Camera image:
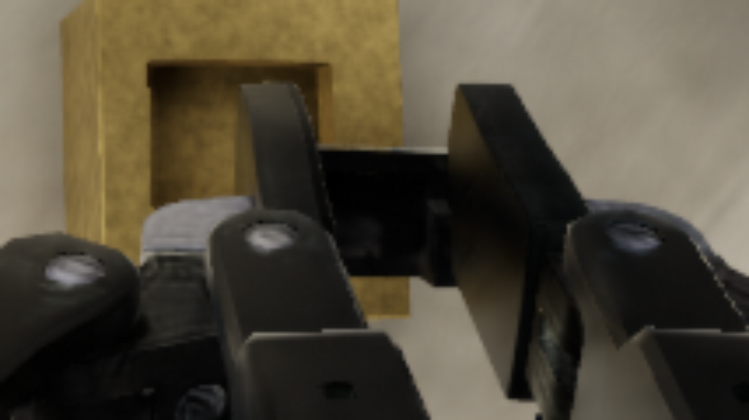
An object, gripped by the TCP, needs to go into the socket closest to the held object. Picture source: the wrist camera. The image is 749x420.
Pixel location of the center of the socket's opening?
(244, 134)
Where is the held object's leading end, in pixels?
(359, 210)
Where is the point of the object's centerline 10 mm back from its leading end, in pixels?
(374, 225)
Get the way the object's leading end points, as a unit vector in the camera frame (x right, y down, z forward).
[-0.02, -0.12, 0.99]
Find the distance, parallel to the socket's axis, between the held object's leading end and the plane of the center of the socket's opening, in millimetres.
14 mm
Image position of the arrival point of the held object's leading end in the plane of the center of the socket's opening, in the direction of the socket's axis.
(321, 211)
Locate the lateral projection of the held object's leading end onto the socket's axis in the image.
(277, 127)
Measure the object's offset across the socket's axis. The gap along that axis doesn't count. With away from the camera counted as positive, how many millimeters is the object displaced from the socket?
10 mm
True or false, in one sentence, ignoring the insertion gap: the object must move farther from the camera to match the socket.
False, it must not move farther from the camera.
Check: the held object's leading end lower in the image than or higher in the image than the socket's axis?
lower
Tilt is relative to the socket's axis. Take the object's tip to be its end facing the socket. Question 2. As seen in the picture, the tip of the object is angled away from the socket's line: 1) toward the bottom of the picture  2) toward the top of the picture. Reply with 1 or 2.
2
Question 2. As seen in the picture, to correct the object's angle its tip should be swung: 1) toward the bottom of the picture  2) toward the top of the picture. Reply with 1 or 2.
1
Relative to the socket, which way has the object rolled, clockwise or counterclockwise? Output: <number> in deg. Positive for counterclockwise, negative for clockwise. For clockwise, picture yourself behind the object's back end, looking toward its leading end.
-1
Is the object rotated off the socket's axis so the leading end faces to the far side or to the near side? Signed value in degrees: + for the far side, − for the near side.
13
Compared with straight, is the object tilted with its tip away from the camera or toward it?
It's tilted with its tip away from the camera.
